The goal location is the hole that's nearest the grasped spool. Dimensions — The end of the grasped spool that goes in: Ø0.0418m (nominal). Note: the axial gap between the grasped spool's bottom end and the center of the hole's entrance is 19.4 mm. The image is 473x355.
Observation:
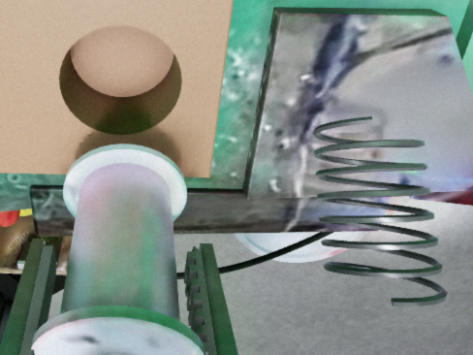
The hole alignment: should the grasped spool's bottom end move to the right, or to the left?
left
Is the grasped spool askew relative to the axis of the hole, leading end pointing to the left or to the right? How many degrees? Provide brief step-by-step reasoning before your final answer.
Leading end at [124, 190]
30 mm back along its center line: [122, 271]
If it were straight, that would be at [123, 264]
The difference has a component of 0.7 px to the left
At about 3.57 px/mm, that's 0.7 / 3.57 = 0.2 mm
Its rear end leans asin(0.2 / 30) = 0° that way
Answer: 0°
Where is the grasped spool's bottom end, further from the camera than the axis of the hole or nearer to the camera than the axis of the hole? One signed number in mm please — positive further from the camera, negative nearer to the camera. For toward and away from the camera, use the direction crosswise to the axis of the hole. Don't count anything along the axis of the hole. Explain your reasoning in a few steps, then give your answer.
Leading end at [124, 190], hole at [120, 83]
Gap along the axis ≈ 19.4 mm
Pushed straight in, it lands at [125, 156]
Its miss has a component of 72.4 px further from the camera
Scale that way ≈ 2.3 px/mm
Offset = 72.4 / 2.3 = 31.5 mm
Answer: 31.5
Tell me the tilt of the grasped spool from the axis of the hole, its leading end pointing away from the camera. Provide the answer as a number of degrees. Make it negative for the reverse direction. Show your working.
Leading end at [124, 190]
30 mm back along its center line: [122, 271]
If it were straight, that would be at [123, 264]
The difference has a component of 6.7 px further from the camera
At about 2.49 px/mm, that's 6.7 / 2.49 = 2.7 mm
Its rear end leans asin(2.7 / 30) = 5° that way, so its leading end points nearer to the camera
Answer: -5
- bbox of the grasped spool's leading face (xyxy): [64, 144, 185, 231]
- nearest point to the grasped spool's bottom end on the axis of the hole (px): [119, 111]
